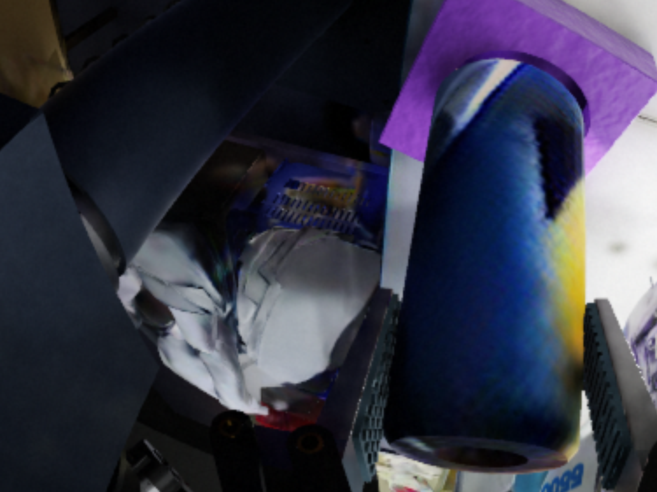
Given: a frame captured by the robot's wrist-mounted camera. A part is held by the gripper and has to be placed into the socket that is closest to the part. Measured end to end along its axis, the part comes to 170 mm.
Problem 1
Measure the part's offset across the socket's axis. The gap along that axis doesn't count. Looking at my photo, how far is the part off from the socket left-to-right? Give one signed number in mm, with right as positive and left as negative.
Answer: -4.5 mm
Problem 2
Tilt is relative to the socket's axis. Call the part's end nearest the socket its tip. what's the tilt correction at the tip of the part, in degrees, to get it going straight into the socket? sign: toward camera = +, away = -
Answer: -3.1°
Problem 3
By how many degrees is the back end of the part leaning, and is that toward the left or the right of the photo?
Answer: 4.7°, toward the right.
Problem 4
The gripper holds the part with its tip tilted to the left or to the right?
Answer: The tip is tilted to the left.
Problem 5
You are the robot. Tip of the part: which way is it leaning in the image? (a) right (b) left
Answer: b
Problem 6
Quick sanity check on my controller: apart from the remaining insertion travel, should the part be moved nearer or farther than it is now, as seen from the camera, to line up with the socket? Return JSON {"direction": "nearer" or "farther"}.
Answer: {"direction": "farther"}
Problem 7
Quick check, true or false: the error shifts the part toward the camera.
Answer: True
